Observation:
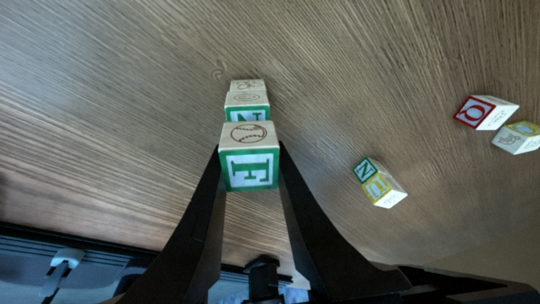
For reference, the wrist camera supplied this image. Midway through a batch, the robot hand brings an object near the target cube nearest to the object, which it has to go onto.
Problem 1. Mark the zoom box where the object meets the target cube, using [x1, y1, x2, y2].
[190, 80, 300, 190]
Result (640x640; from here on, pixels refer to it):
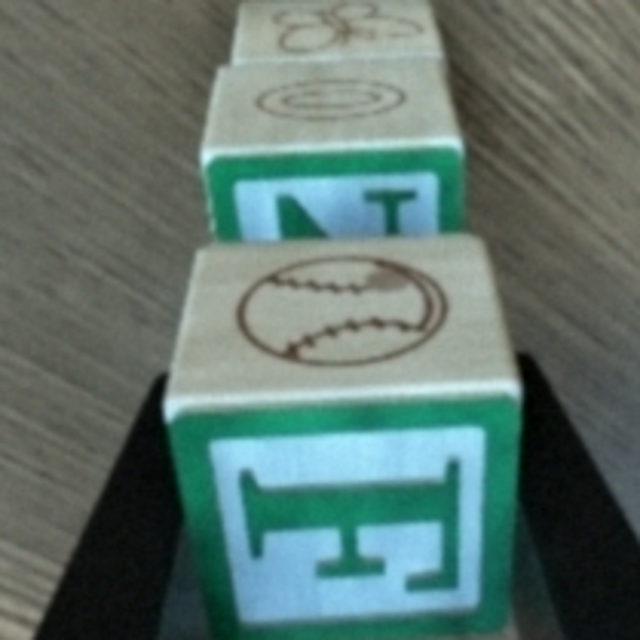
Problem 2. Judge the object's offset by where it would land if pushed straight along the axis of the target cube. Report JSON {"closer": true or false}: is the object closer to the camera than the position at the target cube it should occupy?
{"closer": false}
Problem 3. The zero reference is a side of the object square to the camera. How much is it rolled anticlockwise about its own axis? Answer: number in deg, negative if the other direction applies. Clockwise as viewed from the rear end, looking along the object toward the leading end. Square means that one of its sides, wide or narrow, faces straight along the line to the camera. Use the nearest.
2
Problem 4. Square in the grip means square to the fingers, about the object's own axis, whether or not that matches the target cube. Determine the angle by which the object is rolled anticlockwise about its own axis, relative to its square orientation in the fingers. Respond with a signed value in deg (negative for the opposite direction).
-1
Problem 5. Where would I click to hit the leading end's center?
[350, 353]
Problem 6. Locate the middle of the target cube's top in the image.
[342, 266]
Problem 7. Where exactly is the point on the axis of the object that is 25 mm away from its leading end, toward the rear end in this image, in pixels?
[353, 501]
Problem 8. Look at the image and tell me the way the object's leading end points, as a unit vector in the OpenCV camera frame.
[-0.10, -0.60, 0.79]
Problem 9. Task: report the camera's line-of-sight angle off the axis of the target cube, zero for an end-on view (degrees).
30°
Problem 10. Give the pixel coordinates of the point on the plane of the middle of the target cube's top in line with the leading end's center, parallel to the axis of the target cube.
[346, 293]
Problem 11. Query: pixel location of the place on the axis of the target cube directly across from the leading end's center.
[345, 325]
